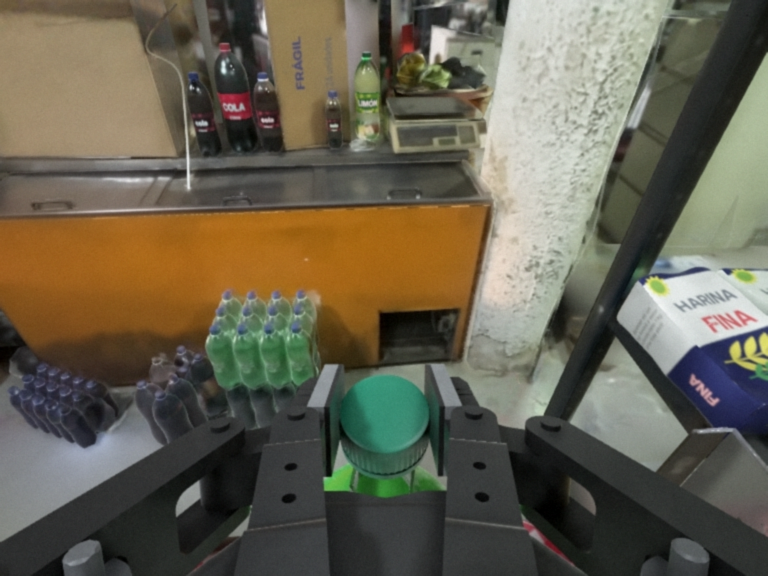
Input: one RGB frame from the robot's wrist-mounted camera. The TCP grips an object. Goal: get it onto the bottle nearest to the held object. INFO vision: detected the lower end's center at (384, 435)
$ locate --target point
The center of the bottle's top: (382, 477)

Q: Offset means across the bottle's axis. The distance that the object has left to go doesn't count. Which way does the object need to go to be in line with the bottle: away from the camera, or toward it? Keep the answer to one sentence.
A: It needs to go toward the camera.
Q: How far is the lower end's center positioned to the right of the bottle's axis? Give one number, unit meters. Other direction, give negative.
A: 0.0003
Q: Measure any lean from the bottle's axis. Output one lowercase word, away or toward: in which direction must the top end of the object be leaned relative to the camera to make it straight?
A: away
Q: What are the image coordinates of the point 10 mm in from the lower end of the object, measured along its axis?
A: (384, 420)
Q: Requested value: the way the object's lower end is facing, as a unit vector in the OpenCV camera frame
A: [0.00, 0.77, 0.64]
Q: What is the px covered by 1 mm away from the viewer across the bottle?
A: 2.5
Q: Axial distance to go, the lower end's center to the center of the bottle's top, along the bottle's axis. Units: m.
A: 0.0239 m
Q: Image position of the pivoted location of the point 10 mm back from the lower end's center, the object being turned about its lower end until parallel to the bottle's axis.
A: (385, 418)
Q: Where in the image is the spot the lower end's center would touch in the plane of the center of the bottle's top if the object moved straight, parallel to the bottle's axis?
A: (383, 470)
